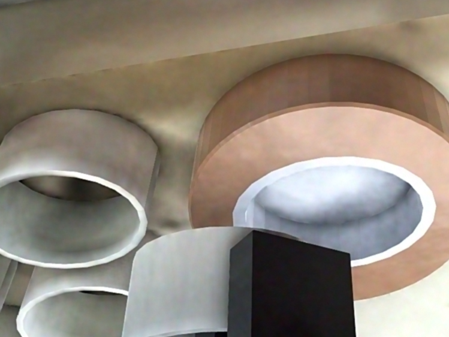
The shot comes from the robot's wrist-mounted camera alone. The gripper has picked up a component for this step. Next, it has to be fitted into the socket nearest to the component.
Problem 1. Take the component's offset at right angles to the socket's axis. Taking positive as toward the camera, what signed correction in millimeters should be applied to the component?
-1.2 mm

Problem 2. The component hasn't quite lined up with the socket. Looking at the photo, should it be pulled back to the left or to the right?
It should be pulled back to the right.

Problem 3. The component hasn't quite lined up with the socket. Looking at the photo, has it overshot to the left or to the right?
It has overshot to the left.

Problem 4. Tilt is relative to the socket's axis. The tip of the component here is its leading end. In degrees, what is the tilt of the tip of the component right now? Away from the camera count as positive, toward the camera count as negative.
-12.8°

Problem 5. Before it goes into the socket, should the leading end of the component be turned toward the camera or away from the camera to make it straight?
away

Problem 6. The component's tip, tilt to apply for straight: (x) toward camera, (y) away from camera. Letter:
y
